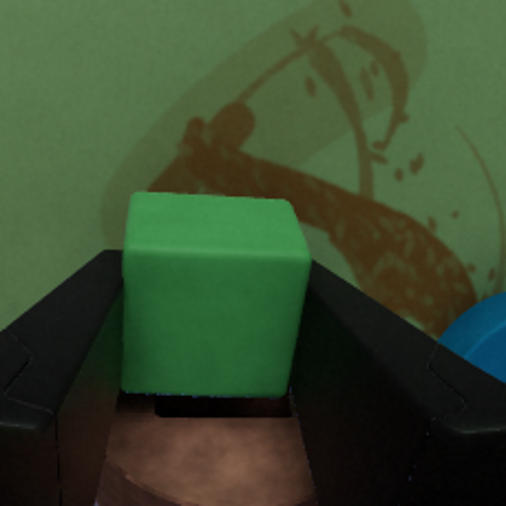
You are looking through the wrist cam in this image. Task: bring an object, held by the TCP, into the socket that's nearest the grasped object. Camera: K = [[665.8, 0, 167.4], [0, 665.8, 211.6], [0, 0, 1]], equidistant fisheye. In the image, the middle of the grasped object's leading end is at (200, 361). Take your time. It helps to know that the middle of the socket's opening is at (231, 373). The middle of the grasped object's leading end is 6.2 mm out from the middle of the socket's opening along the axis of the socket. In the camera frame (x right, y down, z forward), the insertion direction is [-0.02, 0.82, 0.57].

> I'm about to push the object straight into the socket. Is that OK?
No. Swing the object's tail end 10° nearer to the camera, pivoting on its leading end. Shift the object 5.7 mm to the right and 3.5 mm further from the camera. Then slide it straight in.
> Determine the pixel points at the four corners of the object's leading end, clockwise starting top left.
(125, 324), (271, 330), (286, 401), (118, 395)
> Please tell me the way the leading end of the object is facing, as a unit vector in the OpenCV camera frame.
[-0.06, 0.91, 0.42]
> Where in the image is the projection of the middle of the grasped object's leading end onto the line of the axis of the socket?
(235, 350)
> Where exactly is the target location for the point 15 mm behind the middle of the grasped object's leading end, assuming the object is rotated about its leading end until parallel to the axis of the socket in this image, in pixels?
(206, 296)
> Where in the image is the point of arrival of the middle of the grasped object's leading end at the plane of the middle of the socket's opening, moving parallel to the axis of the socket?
(198, 384)
